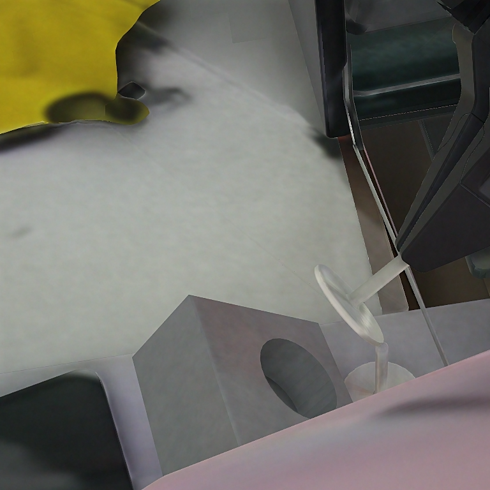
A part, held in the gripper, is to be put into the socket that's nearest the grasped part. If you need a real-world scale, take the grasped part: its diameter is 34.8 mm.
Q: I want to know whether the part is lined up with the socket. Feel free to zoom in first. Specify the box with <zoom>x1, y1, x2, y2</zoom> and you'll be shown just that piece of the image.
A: <zoom>150, 180, 430, 460</zoom>
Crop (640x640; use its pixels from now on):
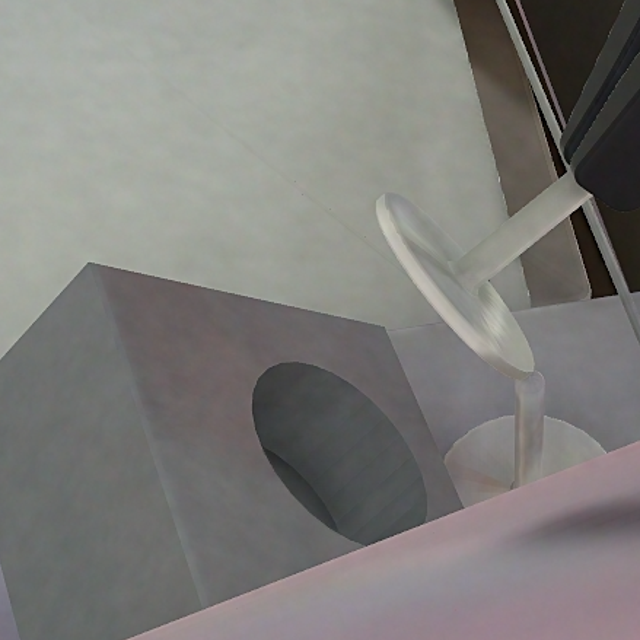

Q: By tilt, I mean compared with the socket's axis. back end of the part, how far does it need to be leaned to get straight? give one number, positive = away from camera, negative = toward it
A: -16°

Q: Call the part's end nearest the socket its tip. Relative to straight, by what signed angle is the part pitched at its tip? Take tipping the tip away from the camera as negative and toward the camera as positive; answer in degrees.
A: +16°

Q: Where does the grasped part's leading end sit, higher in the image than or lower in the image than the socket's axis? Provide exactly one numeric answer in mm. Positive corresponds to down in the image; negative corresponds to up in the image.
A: -7.2

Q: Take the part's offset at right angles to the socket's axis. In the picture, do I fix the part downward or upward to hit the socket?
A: Fix it downward in the picture.

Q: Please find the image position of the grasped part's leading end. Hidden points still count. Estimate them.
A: (449, 289)

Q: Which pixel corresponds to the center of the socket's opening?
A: (341, 452)

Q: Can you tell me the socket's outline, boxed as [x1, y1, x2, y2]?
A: [251, 361, 426, 549]

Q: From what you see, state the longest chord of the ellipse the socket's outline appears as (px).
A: 224 px

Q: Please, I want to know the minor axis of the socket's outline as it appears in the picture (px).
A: 122 px

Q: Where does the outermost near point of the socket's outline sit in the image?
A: (294, 497)

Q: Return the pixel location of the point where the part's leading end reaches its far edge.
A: (465, 273)

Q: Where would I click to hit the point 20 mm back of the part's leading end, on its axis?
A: (551, 206)

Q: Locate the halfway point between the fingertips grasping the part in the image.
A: (594, 188)

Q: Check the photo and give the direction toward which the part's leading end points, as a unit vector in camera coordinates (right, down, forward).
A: [-0.73, 0.63, 0.25]

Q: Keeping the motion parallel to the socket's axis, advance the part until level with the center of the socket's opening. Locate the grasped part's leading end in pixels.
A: (312, 417)
